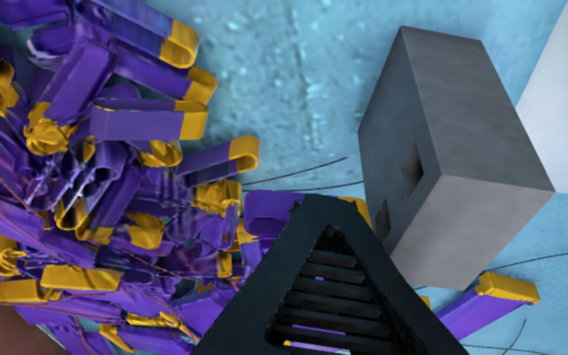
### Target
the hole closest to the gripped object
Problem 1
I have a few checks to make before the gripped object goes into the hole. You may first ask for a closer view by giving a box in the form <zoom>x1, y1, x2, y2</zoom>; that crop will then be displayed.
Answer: <zoom>230, 140, 440, 350</zoom>
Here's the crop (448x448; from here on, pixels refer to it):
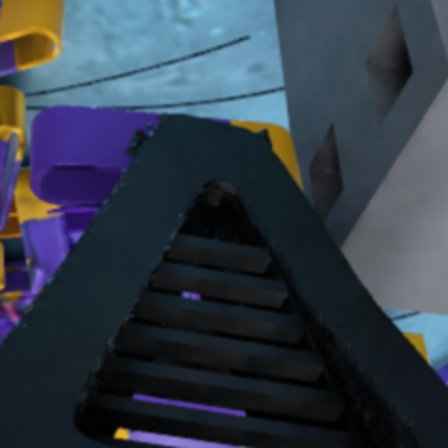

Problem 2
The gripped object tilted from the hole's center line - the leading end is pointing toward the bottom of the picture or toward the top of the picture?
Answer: Up

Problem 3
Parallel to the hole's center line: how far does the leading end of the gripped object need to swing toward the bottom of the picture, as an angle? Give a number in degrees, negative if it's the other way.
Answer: 3

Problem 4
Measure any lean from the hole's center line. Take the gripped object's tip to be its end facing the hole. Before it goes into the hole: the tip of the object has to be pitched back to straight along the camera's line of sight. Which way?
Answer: Toward the lens

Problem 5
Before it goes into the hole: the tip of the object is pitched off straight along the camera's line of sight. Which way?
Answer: Away from the lens

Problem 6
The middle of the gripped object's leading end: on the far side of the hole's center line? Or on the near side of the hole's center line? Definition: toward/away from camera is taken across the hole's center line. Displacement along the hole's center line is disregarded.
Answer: Far side

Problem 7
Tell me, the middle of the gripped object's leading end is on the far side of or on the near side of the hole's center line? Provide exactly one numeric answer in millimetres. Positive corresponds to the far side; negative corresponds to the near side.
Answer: 3.0

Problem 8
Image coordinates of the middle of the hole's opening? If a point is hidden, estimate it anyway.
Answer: (325, 177)

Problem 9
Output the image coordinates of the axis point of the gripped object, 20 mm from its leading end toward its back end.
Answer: (167, 163)

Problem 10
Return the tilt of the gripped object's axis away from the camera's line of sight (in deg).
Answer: 69

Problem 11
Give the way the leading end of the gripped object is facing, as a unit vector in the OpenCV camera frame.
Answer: [0.98, 0.09, 0.17]

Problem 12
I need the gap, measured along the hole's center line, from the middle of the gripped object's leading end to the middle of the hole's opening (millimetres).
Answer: 3.4

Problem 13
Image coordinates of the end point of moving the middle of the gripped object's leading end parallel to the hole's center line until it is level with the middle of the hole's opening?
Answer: (318, 177)

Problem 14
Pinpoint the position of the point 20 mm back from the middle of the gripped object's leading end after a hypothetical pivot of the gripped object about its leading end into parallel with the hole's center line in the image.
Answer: (166, 155)
